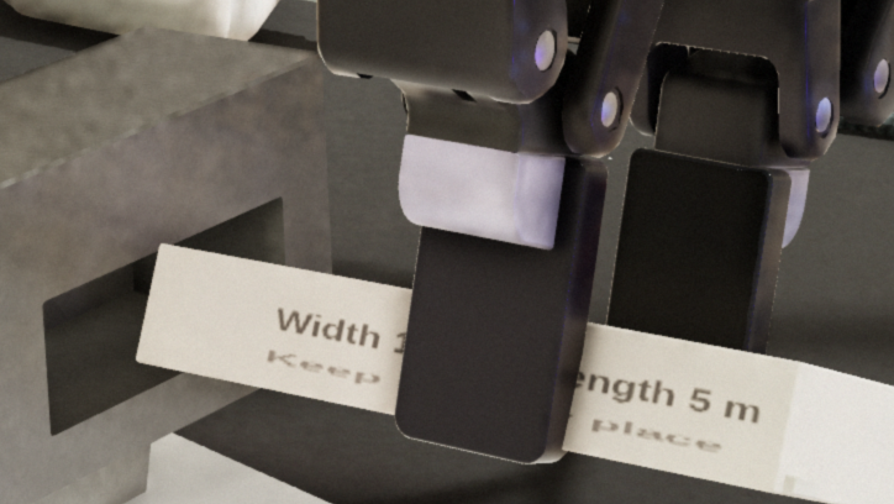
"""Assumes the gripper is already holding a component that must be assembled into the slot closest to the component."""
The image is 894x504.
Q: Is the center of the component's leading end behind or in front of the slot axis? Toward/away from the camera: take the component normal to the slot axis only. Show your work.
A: Leading end at (244, 323), slot at (170, 312)
Gap along the axis ≈ 6.1 mm
Pushed straight in, it lands at (208, 316)
Its miss has a component of 38.4 px away from the viewer
Scale that way ≈ 4.42 px/mm
Offset = 38.4 / 4.42 = 8.7 mm
Answer: behind
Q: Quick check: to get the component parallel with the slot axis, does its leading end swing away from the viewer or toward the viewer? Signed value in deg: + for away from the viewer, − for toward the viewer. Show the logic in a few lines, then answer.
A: If it were straight, the component would be seen about 54° from end-on
It's seen about 58° from end-on
Its back end leans 58 - 54 = 4° away from the viewer, so its leading end points toward the viewer
Answer: 4
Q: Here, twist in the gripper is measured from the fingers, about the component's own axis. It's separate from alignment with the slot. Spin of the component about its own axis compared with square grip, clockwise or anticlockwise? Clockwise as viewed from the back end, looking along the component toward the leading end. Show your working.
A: Across its leading end, its midline runs from (232, 380) to (255, 266)
Square in the fingers, that would run from (236, 380) to (251, 265)
So it's rolled about 7° clockwise
Answer: clockwise
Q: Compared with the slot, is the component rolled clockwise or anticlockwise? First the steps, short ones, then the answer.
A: Across its leading end, its midline runs from (232, 380) to (255, 266)
Matched to the slot, that would run from (246, 377) to (242, 268)
So it's rolled about 24° clockwise
Answer: clockwise
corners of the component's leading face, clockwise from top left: (158, 242), (346, 288), (324, 398), (133, 361)
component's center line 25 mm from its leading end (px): (401, 354)
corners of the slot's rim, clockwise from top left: (41, 302), (282, 195), (288, 321), (51, 437)
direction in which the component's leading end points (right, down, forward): [-0.84, -0.14, 0.53]
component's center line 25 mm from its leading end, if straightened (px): (394, 353)
